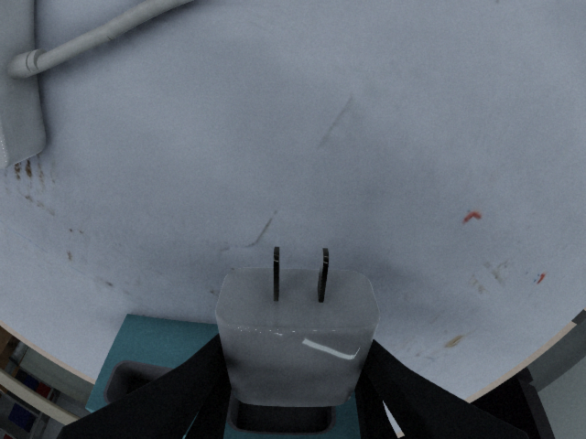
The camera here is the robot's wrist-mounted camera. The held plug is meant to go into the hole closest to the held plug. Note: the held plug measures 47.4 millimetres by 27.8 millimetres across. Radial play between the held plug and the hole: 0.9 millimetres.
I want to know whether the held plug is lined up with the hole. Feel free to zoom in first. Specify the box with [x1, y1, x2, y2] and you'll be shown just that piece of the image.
[160, 159, 440, 439]
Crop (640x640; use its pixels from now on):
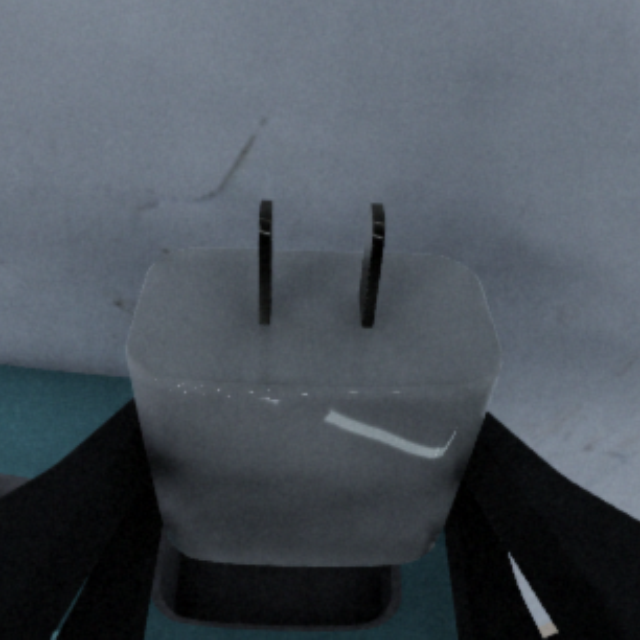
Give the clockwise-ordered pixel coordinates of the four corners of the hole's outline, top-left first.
(172, 499), (386, 505), (394, 624), (155, 616)
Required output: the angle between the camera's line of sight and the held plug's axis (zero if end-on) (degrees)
31.0 degrees
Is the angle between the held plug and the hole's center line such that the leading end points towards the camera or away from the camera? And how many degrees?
Towards, 4.5 degrees
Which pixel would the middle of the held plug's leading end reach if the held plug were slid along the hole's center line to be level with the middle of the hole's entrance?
(301, 564)
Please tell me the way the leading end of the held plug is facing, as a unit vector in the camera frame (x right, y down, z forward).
[-0.04, 0.88, 0.46]
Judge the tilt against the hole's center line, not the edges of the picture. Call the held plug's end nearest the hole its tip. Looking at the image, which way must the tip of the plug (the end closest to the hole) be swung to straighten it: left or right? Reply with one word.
right
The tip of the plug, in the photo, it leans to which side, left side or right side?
left
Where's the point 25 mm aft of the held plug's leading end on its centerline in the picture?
(308, 422)
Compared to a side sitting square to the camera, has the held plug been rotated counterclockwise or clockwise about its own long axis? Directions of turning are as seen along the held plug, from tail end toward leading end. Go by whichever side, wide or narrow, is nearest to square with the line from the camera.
Counterclockwise
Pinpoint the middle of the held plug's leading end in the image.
(302, 504)
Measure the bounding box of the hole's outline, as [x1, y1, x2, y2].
[155, 499, 394, 624]
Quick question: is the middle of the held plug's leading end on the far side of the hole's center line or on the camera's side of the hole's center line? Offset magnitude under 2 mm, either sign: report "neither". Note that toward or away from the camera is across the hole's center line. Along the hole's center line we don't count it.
neither
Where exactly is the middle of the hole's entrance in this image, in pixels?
(276, 563)
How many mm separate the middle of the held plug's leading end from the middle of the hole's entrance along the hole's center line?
30.8 mm
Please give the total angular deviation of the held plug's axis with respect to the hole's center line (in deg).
4.9 degrees
